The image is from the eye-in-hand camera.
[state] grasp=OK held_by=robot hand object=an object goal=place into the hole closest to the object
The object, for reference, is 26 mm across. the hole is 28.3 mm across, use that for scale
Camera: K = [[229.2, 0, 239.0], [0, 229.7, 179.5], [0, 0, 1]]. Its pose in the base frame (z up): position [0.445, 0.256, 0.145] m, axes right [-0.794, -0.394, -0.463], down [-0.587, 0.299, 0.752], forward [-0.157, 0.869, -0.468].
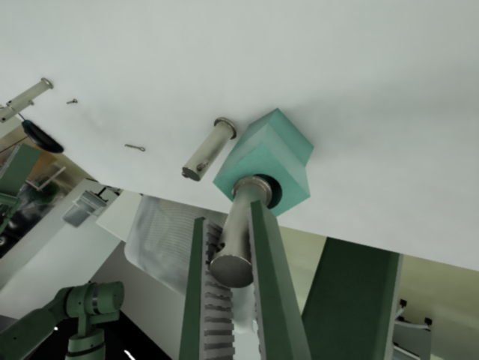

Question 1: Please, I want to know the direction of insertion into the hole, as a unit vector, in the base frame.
[0.00, 0.55, -0.83]
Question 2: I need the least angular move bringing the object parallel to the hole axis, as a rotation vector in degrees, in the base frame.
[0, 0, 0]
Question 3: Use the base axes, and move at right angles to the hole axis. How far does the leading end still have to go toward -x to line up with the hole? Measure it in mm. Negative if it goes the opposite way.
5.0
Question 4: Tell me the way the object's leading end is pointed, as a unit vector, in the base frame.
[-0.01, 0.56, -0.83]
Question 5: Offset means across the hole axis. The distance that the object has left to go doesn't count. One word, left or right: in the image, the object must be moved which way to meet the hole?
right
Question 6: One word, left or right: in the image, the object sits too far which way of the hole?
left
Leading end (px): (252,192)
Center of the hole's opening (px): (260,192)
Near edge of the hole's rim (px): (264,174)
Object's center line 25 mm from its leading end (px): (246,214)
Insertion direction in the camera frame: [0.17, -0.46, 0.87]
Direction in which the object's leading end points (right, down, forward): [0.17, -0.45, 0.87]
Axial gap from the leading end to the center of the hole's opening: 1.9 mm
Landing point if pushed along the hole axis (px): (252,191)
